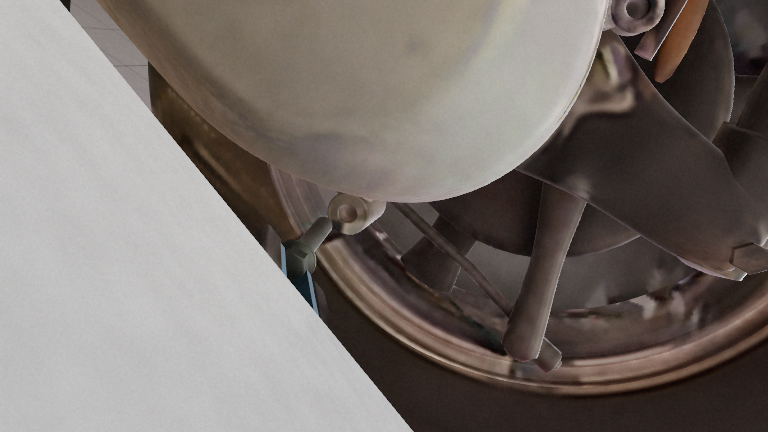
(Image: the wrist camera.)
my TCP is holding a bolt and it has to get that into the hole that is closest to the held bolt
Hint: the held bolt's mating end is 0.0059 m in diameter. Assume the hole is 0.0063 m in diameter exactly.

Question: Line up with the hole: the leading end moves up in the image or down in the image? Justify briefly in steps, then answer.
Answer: Leading end at (324, 224), hole at (347, 214)
Gap along the axis ≈ 11.8 mm
Pushed straight in, it lands at (335, 217)
Its miss has a component of 3.6 px down in the image
Scale that way ≈ 2.79 px/mm
Offset = 3.6 / 2.79 = 1.3 mm
Answer: up
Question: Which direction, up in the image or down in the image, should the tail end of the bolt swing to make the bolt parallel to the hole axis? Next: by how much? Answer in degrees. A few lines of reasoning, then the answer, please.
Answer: Leading end at (324, 224)
30 mm back along its center line: (299, 254)
If it were straight, that would be at (289, 247)
The difference has a component of 6.2 px down in the image
At about 3.32 px/mm, that's 6.2 / 3.32 = 1.9 mm
Its tail end leans asin(1.9 / 30) = 4° that way, so its leading end points up in the image
Answer: up, 4°
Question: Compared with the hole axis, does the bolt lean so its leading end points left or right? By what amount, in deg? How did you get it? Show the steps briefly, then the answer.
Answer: Leading end at (324, 224)
30 mm back along its center line: (299, 254)
If it were straight, that would be at (289, 247)
The difference has a component of 9.6 px right
At about 3.23 px/mm, that's 9.6 / 3.23 = 3.0 mm
Its tail end leans asin(3.0 / 30) = 6° that way, so its leading end points left
Answer: left, 6°
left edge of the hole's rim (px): (338, 213)
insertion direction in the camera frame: [0.25, -0.21, 0.95]
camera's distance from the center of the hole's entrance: 22.6 cm
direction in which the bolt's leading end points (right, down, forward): [0.15, -0.28, 0.95]
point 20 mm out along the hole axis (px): (328, 227)
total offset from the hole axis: 4.6 mm
